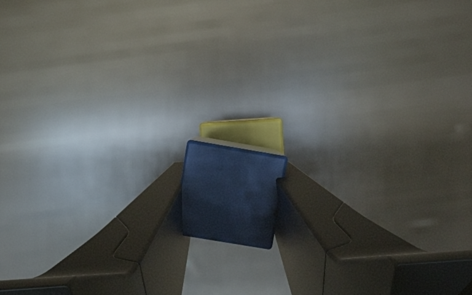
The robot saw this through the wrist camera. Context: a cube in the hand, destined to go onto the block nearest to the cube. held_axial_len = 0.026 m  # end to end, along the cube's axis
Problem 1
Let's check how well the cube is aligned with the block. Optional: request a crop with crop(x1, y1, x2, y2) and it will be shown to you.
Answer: crop(140, 85, 350, 295)
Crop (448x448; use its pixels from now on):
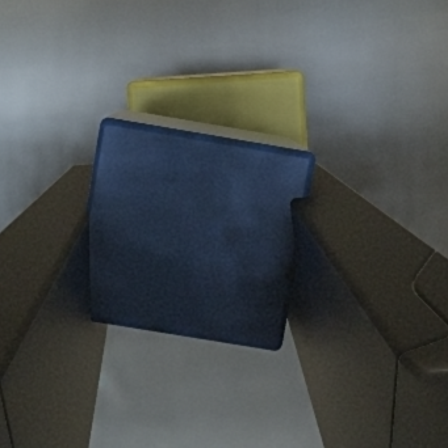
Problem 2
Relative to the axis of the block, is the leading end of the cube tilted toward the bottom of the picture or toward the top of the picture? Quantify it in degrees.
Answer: 1° down
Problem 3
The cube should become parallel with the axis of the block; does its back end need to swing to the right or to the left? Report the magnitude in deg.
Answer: 0°
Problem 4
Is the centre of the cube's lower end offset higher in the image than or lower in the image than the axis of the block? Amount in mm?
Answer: 5.0 mm lower
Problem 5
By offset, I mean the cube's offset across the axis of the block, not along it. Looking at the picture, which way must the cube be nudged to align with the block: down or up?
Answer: Up
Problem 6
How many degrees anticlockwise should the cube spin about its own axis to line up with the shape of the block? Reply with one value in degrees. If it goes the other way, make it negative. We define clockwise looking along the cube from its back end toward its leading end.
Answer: 13
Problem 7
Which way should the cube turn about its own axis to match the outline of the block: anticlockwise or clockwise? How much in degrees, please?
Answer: 13° anticlockwise
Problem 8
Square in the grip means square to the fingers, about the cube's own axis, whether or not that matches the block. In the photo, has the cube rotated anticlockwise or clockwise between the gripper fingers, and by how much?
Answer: It has rotated 13° clockwise between the fingers.
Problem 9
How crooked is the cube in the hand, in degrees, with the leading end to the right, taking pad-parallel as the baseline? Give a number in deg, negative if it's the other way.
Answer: 0
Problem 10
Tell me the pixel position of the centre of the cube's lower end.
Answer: (190, 204)
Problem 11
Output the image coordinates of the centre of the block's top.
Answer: (220, 164)
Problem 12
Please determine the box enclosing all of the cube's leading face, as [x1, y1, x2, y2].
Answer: [90, 108, 291, 298]
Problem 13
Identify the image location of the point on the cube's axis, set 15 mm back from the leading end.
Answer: (191, 221)
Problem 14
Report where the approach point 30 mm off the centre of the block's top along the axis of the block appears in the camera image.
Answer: (229, 193)
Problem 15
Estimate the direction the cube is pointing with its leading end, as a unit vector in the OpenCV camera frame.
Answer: [-0.02, -0.07, 1.00]
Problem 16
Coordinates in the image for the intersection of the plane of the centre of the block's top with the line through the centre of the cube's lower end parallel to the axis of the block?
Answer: (190, 196)
